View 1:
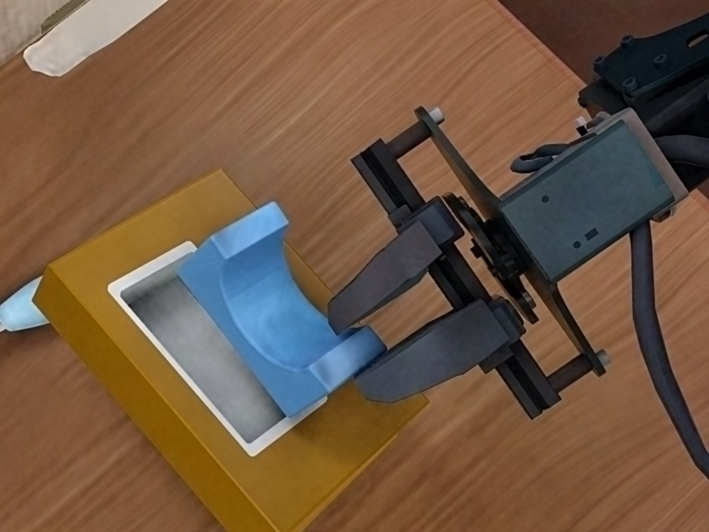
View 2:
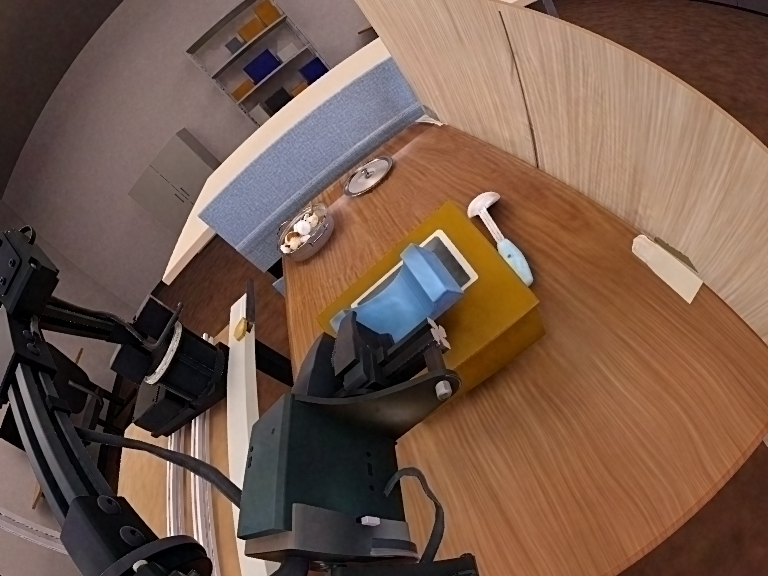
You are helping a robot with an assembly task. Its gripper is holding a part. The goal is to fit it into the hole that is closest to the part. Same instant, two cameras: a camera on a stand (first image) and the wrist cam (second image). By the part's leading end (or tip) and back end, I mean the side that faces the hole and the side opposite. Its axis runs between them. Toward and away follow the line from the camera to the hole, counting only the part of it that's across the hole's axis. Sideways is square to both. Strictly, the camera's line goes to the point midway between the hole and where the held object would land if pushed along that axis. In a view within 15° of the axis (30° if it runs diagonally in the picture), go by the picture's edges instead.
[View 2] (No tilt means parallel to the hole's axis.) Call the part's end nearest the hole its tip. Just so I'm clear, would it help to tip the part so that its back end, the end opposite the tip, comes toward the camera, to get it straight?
Yes

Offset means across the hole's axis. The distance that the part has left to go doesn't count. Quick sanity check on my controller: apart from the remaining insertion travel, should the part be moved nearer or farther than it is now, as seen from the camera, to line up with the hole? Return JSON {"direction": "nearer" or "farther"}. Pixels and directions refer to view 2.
{"direction": "farther"}

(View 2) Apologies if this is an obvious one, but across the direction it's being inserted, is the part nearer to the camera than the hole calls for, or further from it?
nearer

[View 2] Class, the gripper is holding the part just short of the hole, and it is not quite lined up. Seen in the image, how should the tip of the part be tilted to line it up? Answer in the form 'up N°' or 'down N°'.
down 5°

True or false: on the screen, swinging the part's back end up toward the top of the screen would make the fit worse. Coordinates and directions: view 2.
False

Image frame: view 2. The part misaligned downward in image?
Yes

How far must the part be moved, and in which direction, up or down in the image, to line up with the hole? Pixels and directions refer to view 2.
9.9 mm up

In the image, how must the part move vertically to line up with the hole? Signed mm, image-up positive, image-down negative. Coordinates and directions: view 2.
+9.9 mm
